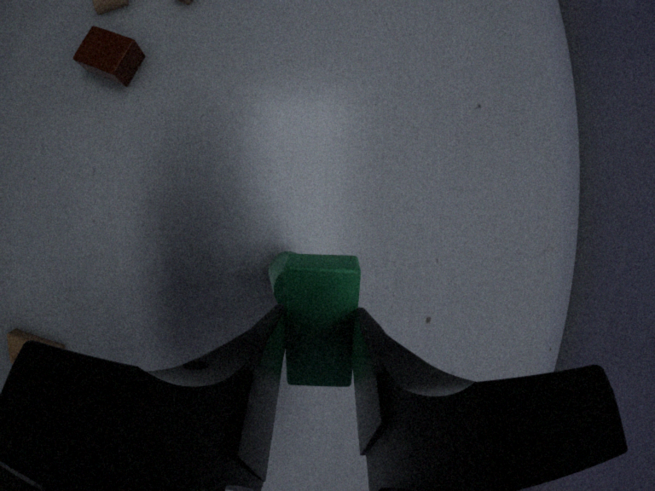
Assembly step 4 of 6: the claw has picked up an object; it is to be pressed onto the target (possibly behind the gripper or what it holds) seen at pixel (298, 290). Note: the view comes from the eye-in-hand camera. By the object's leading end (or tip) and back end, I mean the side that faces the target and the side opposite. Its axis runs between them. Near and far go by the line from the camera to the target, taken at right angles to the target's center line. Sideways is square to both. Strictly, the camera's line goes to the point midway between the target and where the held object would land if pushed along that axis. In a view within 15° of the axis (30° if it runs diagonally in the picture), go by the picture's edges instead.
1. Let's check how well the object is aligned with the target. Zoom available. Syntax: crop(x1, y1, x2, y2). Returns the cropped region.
crop(200, 200, 430, 430)
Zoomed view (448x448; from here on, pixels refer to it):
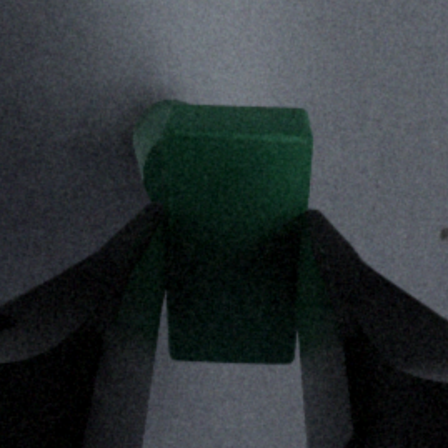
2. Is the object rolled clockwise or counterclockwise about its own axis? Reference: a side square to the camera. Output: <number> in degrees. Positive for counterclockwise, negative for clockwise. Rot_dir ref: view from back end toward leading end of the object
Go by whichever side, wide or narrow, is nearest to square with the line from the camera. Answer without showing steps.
+1
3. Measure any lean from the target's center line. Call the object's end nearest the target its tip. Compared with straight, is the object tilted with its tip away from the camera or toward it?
It's tilted with its tip toward the camera.
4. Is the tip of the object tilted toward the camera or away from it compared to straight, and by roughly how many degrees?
Toward the camera, 4°
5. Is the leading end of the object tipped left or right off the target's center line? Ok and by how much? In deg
right, 18 deg
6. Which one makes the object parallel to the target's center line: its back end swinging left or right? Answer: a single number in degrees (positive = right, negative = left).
+18
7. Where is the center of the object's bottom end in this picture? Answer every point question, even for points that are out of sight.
[235, 224]
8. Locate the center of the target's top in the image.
[192, 175]
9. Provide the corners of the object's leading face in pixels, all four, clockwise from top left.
[169, 101], [308, 105], [291, 324], [175, 320]
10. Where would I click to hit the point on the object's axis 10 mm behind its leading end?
[234, 247]
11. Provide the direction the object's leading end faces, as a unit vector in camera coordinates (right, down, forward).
[0.01, -0.33, 0.94]
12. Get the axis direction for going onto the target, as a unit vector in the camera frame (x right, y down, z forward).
[-0.23, -0.13, 0.97]
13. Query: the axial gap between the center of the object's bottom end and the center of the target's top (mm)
52 mm
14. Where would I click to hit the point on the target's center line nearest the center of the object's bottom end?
[225, 231]
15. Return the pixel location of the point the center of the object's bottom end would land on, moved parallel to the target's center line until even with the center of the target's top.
[200, 169]
